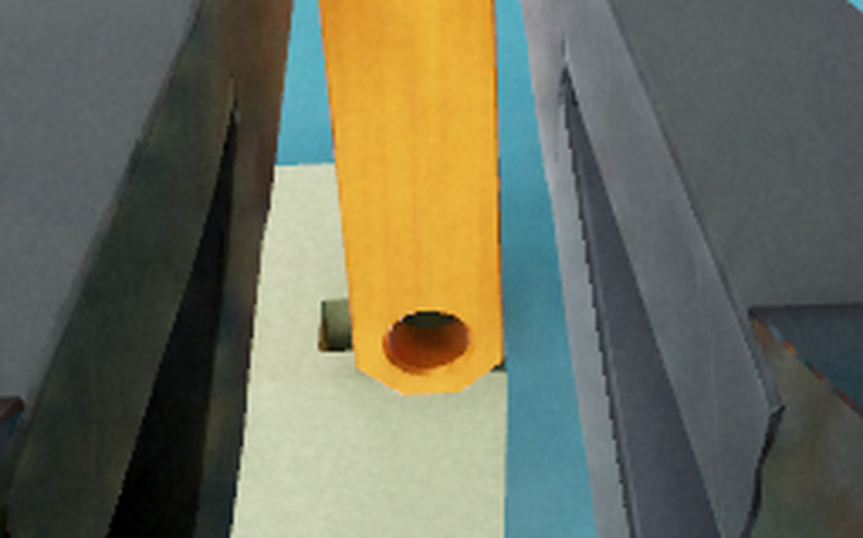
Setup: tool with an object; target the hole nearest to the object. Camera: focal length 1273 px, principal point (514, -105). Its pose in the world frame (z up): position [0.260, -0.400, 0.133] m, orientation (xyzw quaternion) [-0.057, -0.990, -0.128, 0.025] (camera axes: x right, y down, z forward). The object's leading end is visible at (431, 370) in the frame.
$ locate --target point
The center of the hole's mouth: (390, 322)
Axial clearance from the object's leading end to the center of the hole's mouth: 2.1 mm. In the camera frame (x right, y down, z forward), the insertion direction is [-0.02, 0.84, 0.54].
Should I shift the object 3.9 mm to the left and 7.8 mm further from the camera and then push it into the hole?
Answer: No. Tilt the object's back end 4 degrees nearer to the camera, pivoting on its leading end. Then make that move, and slide it straight in.
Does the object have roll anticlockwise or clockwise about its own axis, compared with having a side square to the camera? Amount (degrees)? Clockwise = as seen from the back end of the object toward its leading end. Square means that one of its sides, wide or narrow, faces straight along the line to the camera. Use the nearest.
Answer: Clockwise, 3 degrees
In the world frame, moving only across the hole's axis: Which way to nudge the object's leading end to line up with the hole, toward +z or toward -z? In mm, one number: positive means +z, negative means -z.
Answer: -7.3
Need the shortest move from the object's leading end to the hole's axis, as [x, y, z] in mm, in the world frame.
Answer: [4.0, -2.8, -7.3]
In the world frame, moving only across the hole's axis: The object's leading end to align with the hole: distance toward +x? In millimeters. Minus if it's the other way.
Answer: 4.0
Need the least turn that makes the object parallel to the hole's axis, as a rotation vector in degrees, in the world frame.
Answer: [-4, 0, -1]
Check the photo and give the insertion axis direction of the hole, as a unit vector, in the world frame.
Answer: [0.10, 0.94, -0.31]
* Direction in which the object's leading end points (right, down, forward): [0.01, 0.88, 0.48]
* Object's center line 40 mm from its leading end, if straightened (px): (422, 57)
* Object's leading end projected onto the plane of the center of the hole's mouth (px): (432, 384)
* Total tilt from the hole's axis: 5 degrees
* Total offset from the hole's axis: 8.8 mm
